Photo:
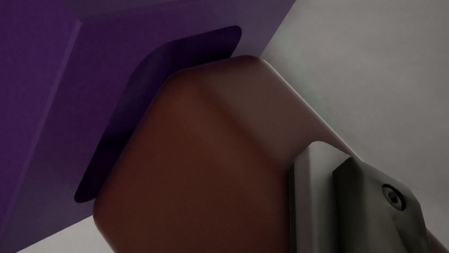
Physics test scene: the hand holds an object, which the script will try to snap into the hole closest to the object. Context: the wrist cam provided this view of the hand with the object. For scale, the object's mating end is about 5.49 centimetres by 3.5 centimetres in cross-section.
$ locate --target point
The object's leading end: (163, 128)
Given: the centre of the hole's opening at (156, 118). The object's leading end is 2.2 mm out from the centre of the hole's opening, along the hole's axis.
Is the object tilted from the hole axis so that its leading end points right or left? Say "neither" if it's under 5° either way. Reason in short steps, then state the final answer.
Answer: Leading end at (163, 128)
30 mm back along its center line: (241, 222)
If it were straight, that would be at (244, 220)
The difference has a component of 3.5 px left
At about 4.37 px/mm, that's 3.5 / 4.37 = 0.8 mm
Its rear end leans asin(0.8 / 30) = 2° that way, so its leading end points right
Answer: neither

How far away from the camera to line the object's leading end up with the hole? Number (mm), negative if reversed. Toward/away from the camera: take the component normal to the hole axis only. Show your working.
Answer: Leading end at (163, 128), hole at (156, 118)
Gap along the axis ≈ 2.2 mm
Pushed straight in, it lands at (158, 121)
Its miss has a component of 3.4 px away from the camera
Scale that way ≈ 1.49 px/mm
Offset = 3.4 / 1.49 = 2.3 mm
Answer: -2.3

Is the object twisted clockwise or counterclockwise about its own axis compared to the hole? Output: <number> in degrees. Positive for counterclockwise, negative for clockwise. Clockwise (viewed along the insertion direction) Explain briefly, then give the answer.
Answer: Across its leading end, its midline runs from (127, 186) to (207, 57)
Matched to the hole, that would run from (130, 184) to (204, 58)
So it's rolled about 3° clockwise
Answer: -3
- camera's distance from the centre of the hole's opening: 14.5 cm
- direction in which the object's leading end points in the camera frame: [-0.61, -0.70, 0.36]
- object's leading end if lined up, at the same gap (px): (162, 125)
